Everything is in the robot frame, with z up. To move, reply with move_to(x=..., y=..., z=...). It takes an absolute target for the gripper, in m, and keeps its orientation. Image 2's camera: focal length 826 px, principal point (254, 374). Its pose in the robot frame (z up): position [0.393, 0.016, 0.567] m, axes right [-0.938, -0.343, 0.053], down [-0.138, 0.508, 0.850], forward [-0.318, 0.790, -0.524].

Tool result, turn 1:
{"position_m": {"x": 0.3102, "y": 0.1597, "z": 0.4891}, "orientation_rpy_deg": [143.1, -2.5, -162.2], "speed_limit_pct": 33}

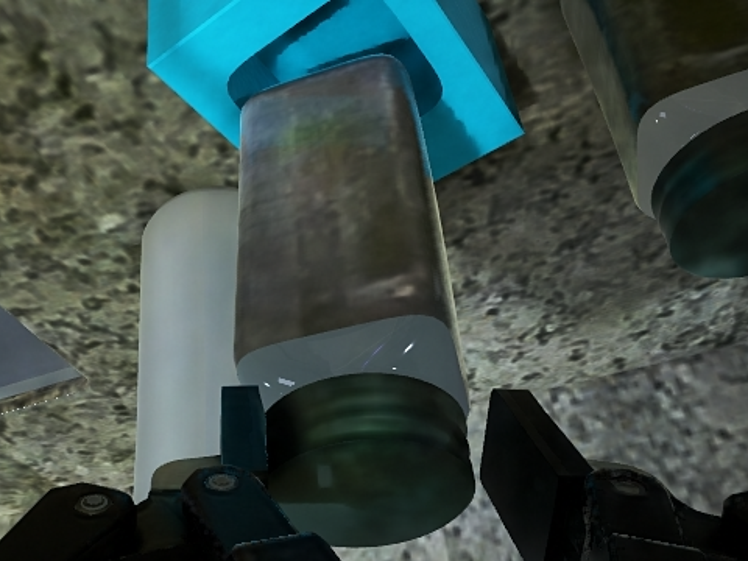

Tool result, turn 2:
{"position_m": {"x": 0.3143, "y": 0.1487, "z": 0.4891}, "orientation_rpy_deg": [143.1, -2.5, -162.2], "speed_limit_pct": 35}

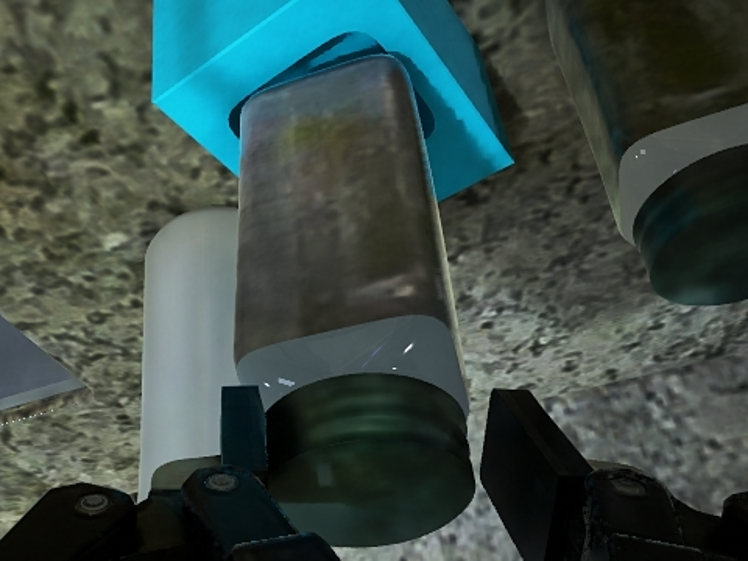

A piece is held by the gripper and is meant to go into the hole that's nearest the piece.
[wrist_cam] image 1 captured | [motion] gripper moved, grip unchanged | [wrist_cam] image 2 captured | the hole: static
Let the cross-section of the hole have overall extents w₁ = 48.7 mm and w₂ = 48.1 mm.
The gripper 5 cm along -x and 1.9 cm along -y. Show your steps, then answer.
Now at {"x": 0.3143, "y": 0.1487, "z": 0.4891}
Move by {"x": -0.0500, "y": -0.0190, "z": 0.0000}
x: 0.3143 - 0.0500 = 0.2643
y: 0.1487 - 0.0190 = 0.1297
z: 0.4891 + 0.0000 = 0.4891
So: move_to(x=0.2643, y=0.1297, z=0.4891)

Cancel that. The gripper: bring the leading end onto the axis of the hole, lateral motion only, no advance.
move_to(x=0.3144, y=0.1494, z=0.4891)

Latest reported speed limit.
35%
